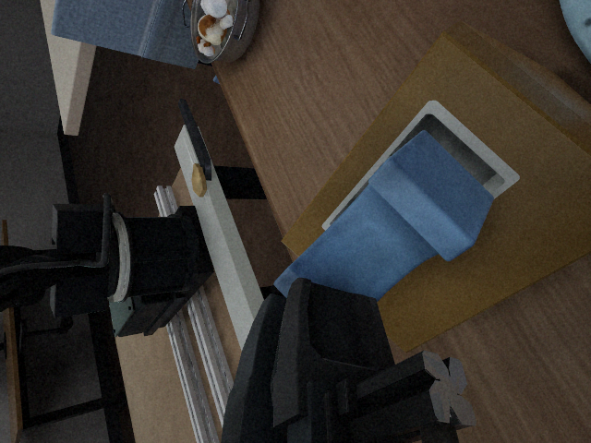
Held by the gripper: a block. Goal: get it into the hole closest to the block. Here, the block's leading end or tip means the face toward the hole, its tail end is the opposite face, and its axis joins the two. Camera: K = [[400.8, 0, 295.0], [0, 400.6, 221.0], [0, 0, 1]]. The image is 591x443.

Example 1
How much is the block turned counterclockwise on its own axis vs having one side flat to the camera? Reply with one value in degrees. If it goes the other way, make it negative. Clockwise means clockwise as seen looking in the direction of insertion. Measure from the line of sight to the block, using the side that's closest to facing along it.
-10

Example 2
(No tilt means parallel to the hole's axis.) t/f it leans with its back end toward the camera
true

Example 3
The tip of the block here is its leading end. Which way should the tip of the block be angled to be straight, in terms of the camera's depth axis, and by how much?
Toward the camera, 5°

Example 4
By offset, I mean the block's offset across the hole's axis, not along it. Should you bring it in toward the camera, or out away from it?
Out away from it

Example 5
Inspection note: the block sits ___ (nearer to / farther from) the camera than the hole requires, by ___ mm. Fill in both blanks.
Nearer to, 5.0 mm

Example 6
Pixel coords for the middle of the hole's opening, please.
[404, 206]

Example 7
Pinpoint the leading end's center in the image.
[392, 224]

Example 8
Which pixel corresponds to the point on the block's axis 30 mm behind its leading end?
[360, 268]

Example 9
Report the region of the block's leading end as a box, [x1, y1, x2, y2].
[313, 128, 499, 297]

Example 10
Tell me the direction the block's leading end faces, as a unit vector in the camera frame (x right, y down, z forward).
[0.49, -0.42, 0.77]

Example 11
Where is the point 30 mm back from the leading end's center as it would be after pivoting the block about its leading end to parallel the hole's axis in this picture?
[358, 275]

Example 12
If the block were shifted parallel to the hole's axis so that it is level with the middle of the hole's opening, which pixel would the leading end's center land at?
[410, 197]
